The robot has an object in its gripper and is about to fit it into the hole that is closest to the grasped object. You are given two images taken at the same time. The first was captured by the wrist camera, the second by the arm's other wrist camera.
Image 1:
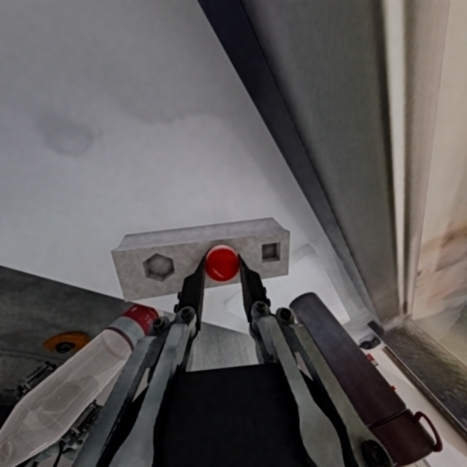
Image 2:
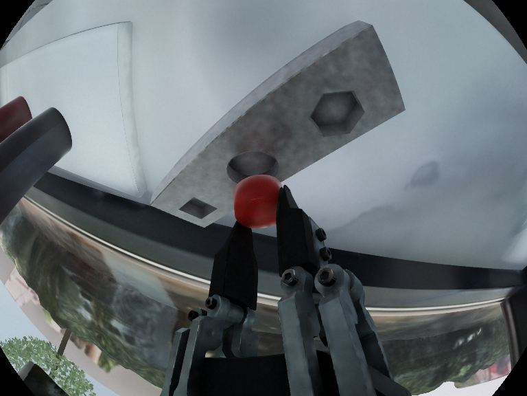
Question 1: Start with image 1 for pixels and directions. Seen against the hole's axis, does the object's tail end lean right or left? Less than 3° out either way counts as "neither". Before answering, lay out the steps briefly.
Leading end at [222, 259]
10 mm back along its center line: [222, 263]
If it were straight, that would be at [223, 263]
The difference has a component of 1.0 px left
At about 1.07 px/mm, that's 1.0 / 1.07 = 0.9 mm
Its tail end leans asin(0.9 / 10) = 5° that way, so its leading end points right
=> Left

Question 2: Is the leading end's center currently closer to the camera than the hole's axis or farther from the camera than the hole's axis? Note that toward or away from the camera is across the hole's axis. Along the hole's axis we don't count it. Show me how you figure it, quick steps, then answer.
Image 1: leading end at [222, 259], hole at [218, 259]
Image 2: leading end at [257, 192], hole at [252, 170]
Let g be the gap along the axis, d the offset away from image 1's camera, and s the offset to the right in image 1
s ≈ 3.3 mm
In image 1 it looks 0.5 mm out along the axis: 0.42 g + 0.91 d - 0.02 s = 0.5
In image 2 it looks 14.0 mm out along the axis: 0.73 g - 0.44 d + 0.52 s = 14.0
Solving: g = 13.5 mm, d = -5.6 mm
=> Closer
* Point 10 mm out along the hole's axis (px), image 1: [219, 263]
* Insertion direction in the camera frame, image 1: [-0.20, -0.24, 0.95]
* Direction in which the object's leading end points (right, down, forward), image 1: [-0.10, -0.24, 0.97]
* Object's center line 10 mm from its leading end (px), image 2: [260, 205]
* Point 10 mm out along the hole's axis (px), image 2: [253, 182]
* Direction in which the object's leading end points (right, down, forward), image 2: [-0.16, -0.77, 0.62]
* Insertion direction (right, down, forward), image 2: [-0.08, -0.81, 0.57]
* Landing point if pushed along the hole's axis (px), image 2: [256, 176]
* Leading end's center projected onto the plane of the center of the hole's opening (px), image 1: [220, 254]
